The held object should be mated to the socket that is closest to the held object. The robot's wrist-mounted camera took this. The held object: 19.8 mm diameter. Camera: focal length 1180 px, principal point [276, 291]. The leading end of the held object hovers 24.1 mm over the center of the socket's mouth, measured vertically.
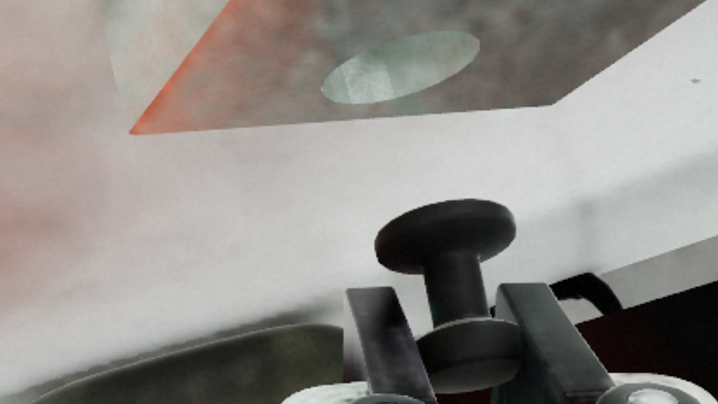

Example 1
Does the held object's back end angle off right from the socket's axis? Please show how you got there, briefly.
Leading end at [442, 227]
20 mm back along its center line: [470, 362]
If it were straight, that would be at [481, 364]
The difference has a component of 10.5 px left
At about 7.43 px/mm, that's 10.5 / 7.43 = 1.4 mm
Its back end leans asin(1.4 / 20) = 4° that way, so its leading end points right
=> No

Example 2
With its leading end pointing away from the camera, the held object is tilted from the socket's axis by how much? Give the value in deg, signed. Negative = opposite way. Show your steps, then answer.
If it were straight, the held object would be seen about 78° from end-on
It's seen about 67° from end-on
Its back end leans 78 - 67 = 11° towards the camera, so its leading end points away from the camera
=> 11

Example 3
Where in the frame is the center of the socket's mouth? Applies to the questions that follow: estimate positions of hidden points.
[400, 69]

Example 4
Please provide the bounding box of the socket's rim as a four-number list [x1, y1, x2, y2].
[322, 30, 479, 103]

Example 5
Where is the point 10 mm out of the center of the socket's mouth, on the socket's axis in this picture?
[419, 133]

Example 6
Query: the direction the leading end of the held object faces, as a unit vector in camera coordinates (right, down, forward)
[-0.13, -0.92, 0.36]

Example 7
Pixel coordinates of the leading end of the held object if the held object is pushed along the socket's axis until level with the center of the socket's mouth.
[397, 71]

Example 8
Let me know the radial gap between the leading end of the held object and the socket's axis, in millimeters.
0.5 mm
